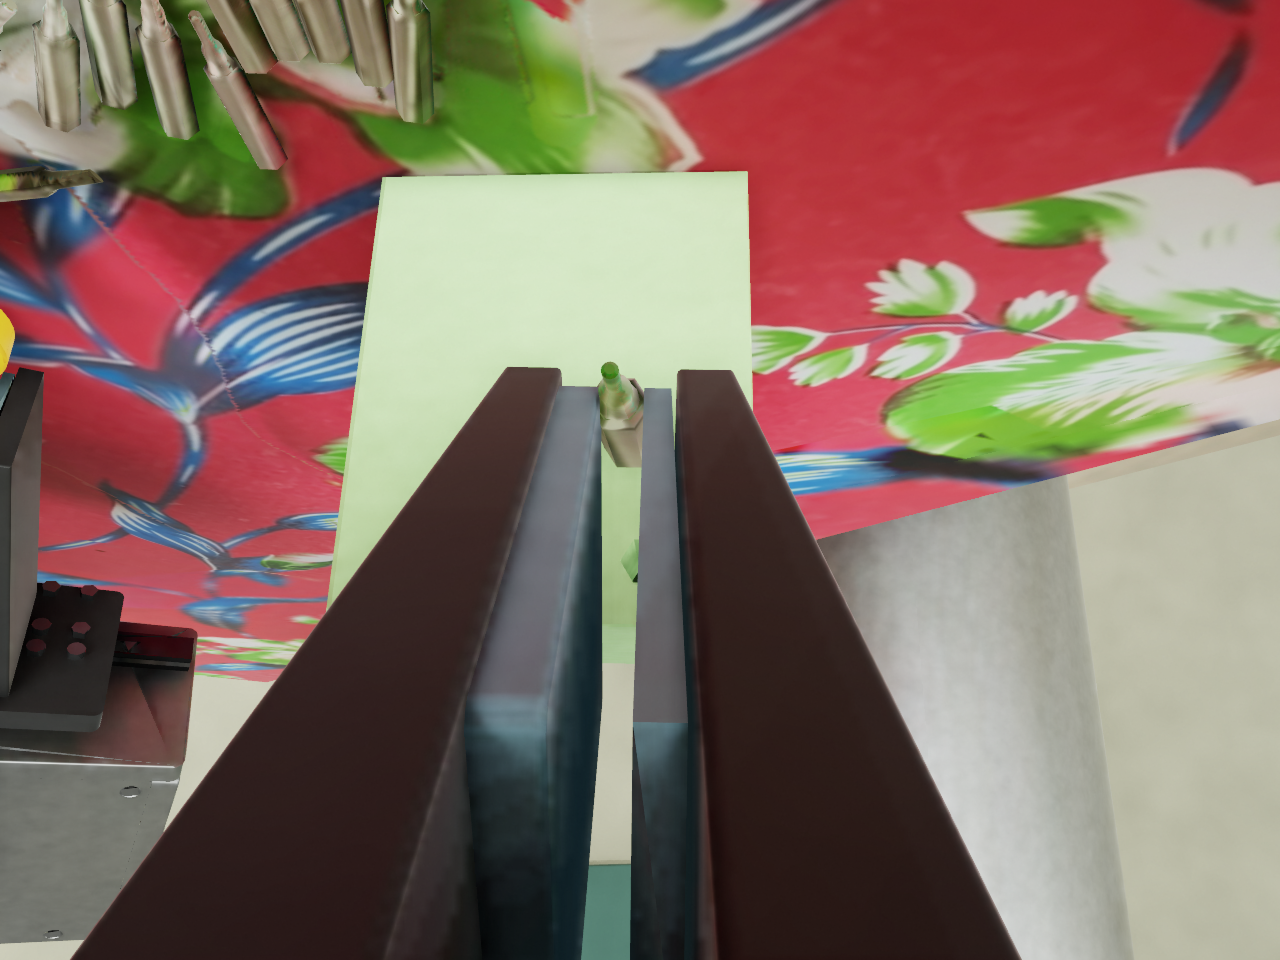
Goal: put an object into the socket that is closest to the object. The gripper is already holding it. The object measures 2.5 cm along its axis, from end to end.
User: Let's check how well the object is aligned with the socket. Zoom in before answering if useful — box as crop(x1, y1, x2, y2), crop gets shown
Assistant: crop(440, 150, 940, 650)
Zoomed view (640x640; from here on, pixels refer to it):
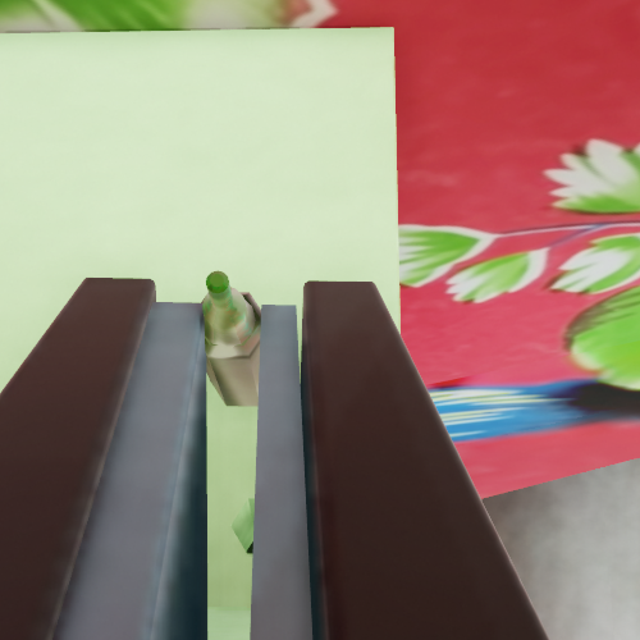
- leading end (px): (244, 382)
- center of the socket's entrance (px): (264, 525)
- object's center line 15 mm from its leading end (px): (230, 329)
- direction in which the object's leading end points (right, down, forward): [0.04, 0.17, 0.98]
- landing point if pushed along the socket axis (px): (263, 497)
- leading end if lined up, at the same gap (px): (246, 419)
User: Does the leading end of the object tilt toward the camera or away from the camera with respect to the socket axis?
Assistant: away
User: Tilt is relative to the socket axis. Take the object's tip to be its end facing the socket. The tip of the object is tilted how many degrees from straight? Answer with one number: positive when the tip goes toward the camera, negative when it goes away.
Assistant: -9°
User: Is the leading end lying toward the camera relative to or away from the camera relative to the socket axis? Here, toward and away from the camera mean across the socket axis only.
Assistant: away
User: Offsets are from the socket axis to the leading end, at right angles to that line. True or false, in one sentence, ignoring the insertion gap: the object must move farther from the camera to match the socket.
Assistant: False, it must not move farther from the camera.
